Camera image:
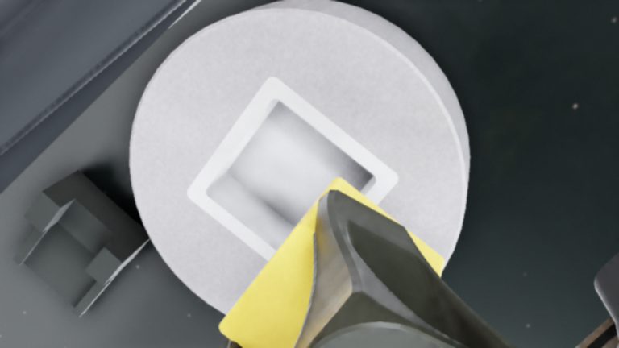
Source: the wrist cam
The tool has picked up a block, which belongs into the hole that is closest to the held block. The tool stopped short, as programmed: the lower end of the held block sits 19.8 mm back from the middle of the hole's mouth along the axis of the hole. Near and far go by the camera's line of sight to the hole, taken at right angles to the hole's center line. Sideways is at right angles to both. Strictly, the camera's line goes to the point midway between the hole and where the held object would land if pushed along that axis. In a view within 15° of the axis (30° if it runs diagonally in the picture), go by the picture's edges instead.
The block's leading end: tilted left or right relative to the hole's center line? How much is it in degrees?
right, 2°
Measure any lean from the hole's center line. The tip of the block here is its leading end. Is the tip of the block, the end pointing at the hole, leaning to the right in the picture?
Yes
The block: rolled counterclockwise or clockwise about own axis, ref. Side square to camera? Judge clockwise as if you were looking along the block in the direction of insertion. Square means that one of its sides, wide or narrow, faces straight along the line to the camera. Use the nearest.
clockwise
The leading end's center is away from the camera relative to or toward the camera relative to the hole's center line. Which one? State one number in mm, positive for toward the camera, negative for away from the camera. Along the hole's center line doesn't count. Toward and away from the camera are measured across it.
-0.6
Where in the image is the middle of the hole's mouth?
(288, 186)
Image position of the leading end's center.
(350, 265)
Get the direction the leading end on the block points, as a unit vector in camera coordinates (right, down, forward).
[0.28, -0.31, 0.91]
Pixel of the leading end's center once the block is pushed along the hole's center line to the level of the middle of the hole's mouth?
(364, 234)
